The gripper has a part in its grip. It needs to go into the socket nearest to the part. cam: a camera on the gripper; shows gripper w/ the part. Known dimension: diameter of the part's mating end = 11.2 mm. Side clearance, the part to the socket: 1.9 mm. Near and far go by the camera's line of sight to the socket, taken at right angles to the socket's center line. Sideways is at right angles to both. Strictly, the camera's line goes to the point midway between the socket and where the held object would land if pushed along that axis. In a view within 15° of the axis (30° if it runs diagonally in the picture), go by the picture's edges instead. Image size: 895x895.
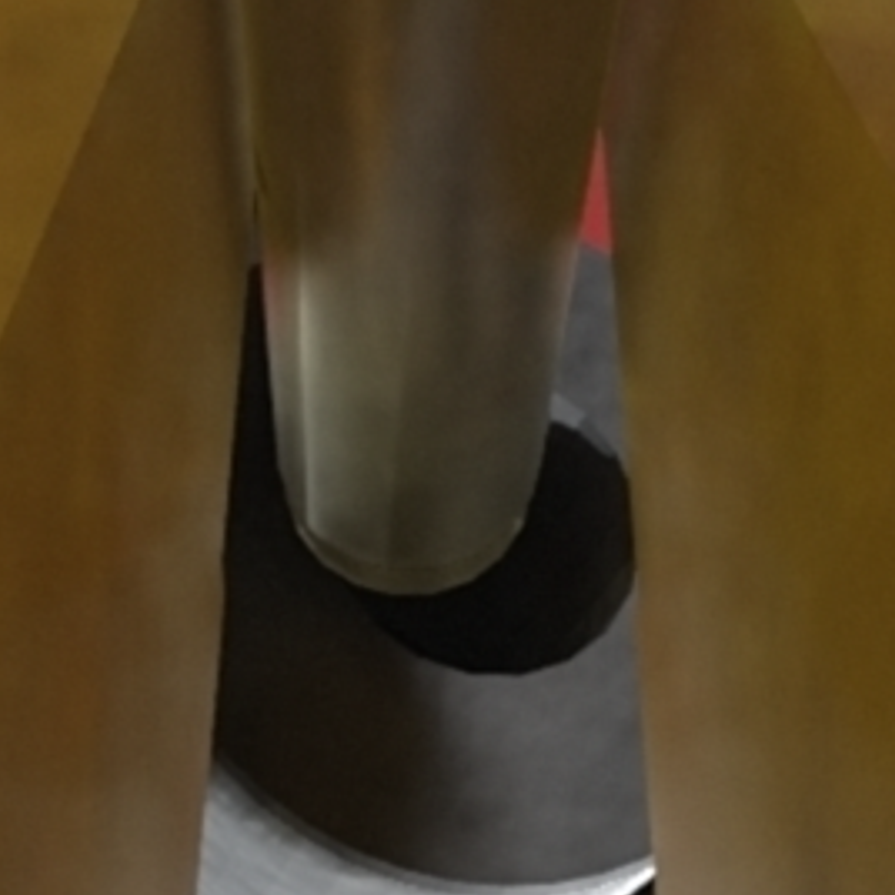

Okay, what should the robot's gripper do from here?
Swing the part's rear end 9.9° right and 5.7° to the far side, pivoting on its leading end. Shift the part 3.7 mm right and 2.3 mm to the far side. Then guide it straight in.
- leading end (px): [407, 480]
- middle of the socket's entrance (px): [484, 513]
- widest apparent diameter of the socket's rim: 329 px
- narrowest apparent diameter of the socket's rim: 292 px
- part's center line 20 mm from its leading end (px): [418, 254]
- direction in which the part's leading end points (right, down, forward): [-0.02, 0.58, 0.81]
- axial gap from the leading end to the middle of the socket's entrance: 3.4 mm
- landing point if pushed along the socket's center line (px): [391, 510]
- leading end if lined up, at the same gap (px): [502, 484]
